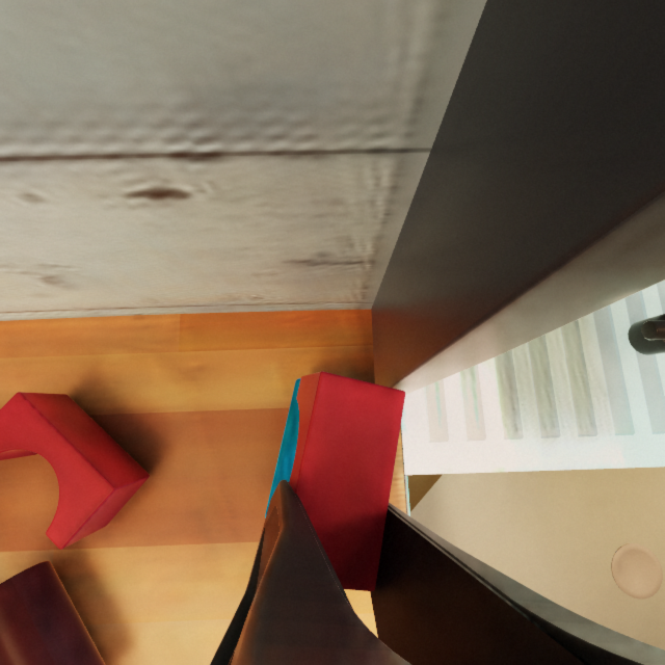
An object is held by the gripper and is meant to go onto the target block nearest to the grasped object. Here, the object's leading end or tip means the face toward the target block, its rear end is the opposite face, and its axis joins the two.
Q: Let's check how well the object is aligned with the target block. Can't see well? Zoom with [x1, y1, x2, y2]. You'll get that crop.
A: [160, 350, 430, 620]
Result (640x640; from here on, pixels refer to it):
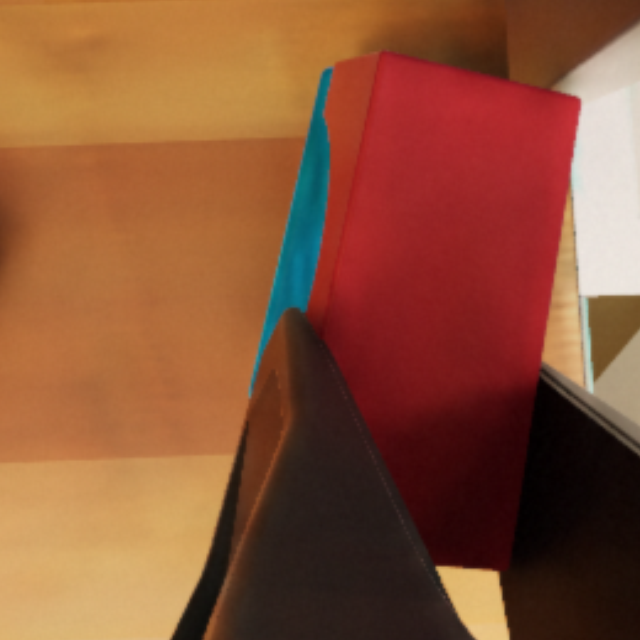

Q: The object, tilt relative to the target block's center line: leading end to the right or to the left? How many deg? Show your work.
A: Leading end at (383, 267)
20 mm back along its center line: (422, 293)
If it were straight, that would be at (378, 289)
The difference has a component of 43.5 px to the right
At about 7.35 px/mm, that's 43.5 / 7.35 = 5.9 mm
Its rear end leans asin(5.9 / 20) = 17° that way, so its leading end points to the left
Final answer: Left, 17°

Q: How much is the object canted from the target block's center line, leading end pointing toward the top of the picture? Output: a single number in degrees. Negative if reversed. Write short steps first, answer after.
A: Leading end at (383, 267)
20 mm back along its center line: (422, 293)
If it were straight, that would be at (378, 289)
The difference has a component of 5.0 px toward the bottom of the picture
At about 7.77 px/mm, that's 5.0 / 7.77 = 0.6 mm
Its rear end leans asin(0.6 / 20) = 2° that way, so its leading end points toward the top of the picture
Final answer: +2

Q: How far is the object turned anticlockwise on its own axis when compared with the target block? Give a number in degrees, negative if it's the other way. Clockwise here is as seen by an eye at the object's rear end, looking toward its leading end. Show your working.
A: Across its leading end, its midline runs from (342, 473) to (420, 80)
Matched to the target block, that would run from (341, 473) to (420, 80)
So it's rolled about 0°
Final answer: 0

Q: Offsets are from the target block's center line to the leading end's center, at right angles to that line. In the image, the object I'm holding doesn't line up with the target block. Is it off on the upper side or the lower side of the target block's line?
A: lower

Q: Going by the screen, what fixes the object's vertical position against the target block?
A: Bring it higher
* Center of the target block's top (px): (369, 247)
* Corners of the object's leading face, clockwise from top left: (334, 60), (502, 99), (434, 483), (244, 462)
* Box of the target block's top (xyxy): [244, 65, 486, 445]
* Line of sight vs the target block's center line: 7°

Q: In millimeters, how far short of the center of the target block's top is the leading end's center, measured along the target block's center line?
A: Can't tell exactly when looking along the axis: roughly 0 to 15 mm. A look from the side would help.
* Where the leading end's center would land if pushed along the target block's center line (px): (384, 258)
